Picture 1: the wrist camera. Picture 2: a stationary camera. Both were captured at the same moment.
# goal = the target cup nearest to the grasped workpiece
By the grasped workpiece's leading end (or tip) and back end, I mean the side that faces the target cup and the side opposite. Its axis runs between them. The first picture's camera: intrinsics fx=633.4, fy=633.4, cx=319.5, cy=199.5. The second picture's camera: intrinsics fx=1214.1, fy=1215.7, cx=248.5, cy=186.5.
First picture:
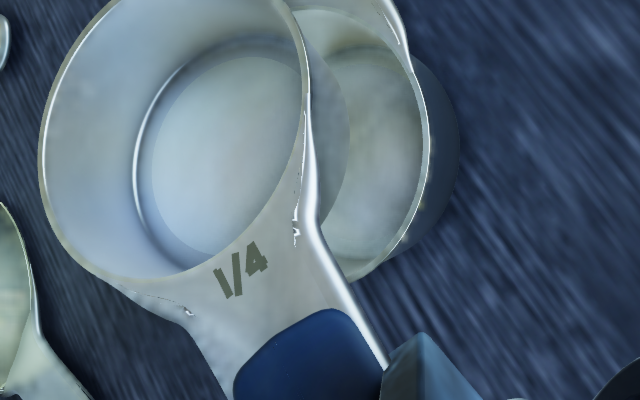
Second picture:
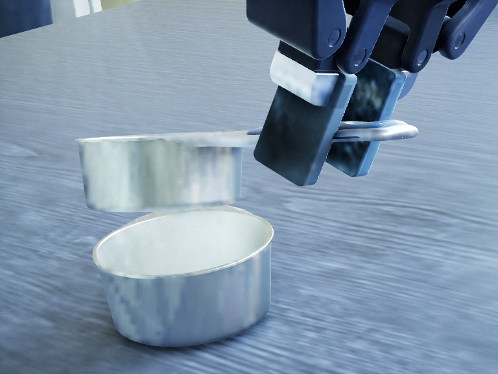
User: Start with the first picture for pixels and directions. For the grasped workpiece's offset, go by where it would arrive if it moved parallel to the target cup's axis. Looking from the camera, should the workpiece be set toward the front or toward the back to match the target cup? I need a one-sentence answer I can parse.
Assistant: It should be set toward the front.
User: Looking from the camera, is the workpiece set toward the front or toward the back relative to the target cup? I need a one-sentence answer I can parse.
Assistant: It is set toward the back.
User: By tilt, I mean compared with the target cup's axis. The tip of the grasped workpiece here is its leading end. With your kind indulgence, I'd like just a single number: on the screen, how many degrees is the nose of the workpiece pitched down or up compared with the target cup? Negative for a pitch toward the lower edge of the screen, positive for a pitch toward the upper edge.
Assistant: -14°
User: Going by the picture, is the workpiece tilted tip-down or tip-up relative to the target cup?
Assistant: tip-down
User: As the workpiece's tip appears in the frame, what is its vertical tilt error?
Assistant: Tip tilted down
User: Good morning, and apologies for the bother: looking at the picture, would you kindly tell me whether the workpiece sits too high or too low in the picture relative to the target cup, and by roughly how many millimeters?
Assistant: Too low, by 1.9 mm
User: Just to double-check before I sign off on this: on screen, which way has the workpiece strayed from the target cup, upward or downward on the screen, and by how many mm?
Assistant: Downward, 1.9 mm
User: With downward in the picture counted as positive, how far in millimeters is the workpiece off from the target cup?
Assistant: +1.9 mm
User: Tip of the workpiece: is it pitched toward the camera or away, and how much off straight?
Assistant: Away, 6°
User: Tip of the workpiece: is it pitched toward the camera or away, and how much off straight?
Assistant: Away, 6°
